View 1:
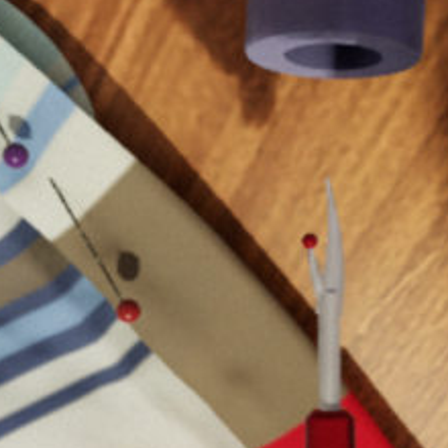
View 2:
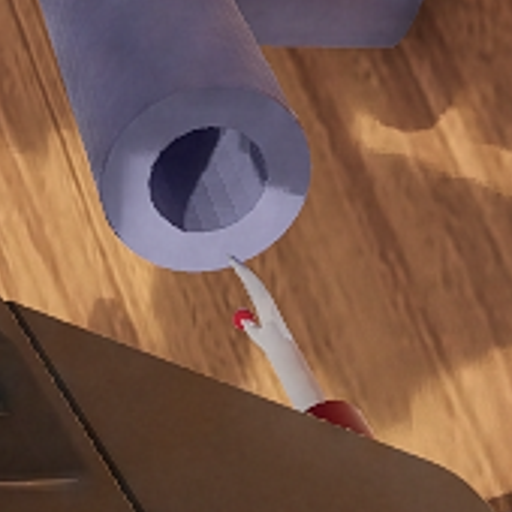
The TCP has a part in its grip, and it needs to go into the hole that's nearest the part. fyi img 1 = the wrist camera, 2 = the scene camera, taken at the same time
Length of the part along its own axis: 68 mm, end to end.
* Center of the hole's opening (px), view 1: (332, 57)
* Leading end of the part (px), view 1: (328, 177)
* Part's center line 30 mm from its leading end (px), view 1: (331, 429)
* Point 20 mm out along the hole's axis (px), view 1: (322, 224)
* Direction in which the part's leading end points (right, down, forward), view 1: [-0.01, -1.00, -0.03]
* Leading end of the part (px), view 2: (231, 255)
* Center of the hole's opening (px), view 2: (207, 181)
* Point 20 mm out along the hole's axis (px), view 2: (254, 293)
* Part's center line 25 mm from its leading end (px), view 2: (314, 405)
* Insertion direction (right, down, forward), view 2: [-0.20, -0.50, 0.85]
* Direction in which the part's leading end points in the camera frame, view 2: [-0.23, -0.44, 0.87]
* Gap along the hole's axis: 14.4 mm
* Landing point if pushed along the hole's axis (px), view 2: (199, 176)
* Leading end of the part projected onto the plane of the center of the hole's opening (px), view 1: (336, 55)

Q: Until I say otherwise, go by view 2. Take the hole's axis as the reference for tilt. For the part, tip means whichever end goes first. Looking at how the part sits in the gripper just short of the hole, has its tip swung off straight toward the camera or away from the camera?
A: Its tip has swung 3° away from the camera.

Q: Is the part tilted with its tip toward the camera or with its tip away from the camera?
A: It's tilted 3° with its tip away from the camera.

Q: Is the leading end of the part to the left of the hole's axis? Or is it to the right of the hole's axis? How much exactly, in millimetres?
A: Left, 0.6 mm

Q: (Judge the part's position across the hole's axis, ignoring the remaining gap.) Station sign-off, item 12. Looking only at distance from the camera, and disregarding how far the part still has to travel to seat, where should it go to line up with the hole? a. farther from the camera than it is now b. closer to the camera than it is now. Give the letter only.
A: a

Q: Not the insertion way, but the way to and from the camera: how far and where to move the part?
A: 0.9 mm farther from the camera

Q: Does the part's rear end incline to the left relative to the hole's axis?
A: No

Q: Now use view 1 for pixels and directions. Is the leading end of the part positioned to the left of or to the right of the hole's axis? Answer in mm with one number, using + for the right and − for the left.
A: +0.5
